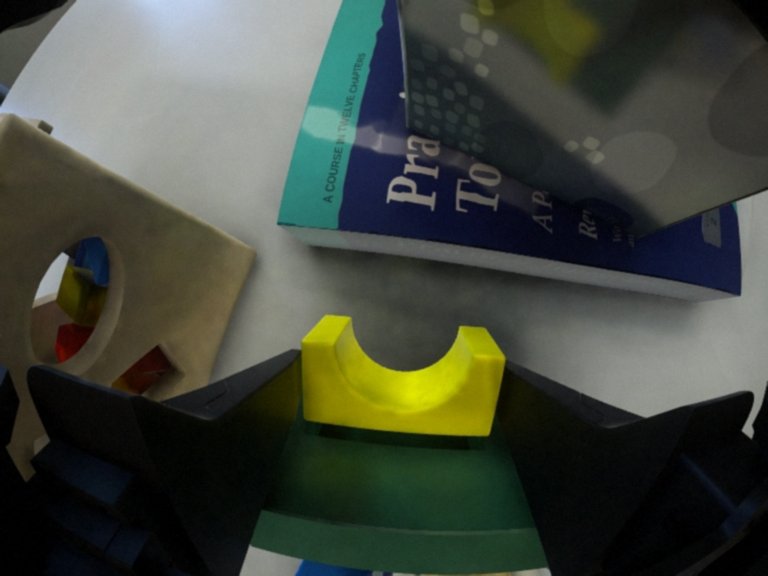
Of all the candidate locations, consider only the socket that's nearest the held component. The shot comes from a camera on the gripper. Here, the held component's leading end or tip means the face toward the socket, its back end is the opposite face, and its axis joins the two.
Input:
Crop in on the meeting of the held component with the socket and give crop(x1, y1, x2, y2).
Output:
crop(200, 210, 540, 550)
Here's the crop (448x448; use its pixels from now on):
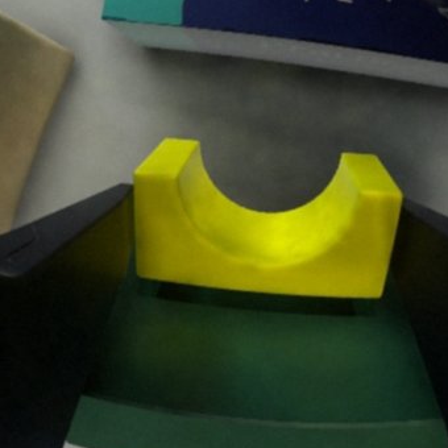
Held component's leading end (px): [261, 262]
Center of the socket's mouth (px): [259, 272]
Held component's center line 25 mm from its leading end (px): [268, 175]
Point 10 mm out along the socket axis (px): [262, 243]
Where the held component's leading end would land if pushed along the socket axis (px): [259, 278]
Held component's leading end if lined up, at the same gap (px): [260, 256]
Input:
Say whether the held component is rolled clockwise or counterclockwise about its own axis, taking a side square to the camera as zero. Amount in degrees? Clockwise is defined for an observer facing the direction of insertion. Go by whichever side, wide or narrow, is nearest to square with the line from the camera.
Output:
0 deg
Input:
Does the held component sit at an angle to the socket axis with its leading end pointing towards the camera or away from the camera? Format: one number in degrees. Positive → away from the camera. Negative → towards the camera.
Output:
-7
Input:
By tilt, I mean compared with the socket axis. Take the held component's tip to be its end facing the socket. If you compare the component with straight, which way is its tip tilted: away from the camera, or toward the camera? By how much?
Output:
Toward the camera, 7 degrees
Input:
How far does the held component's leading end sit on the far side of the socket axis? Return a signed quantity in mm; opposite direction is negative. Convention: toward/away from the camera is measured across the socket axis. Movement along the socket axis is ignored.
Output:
-2.8
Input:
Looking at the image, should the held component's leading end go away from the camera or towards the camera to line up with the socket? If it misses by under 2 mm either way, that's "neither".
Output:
Away
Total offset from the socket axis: 2.8 mm
